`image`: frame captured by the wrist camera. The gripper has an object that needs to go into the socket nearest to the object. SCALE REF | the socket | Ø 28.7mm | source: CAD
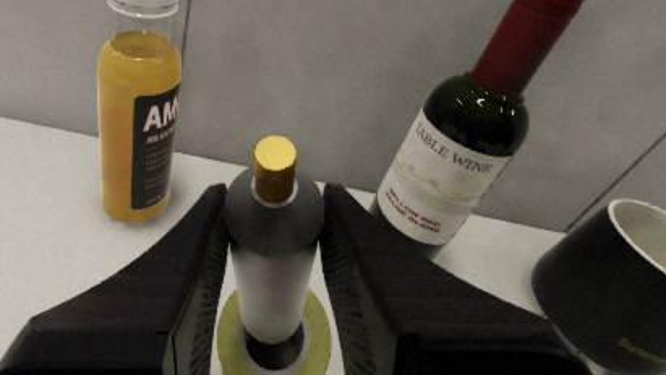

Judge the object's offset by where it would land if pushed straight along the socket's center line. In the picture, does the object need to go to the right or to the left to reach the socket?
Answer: It needs to go to the right.
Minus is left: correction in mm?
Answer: 1.5 mm
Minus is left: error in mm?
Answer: -1.5 mm
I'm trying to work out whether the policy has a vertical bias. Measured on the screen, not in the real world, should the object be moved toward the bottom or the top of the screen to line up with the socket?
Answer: Bottom
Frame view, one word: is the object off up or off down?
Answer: up
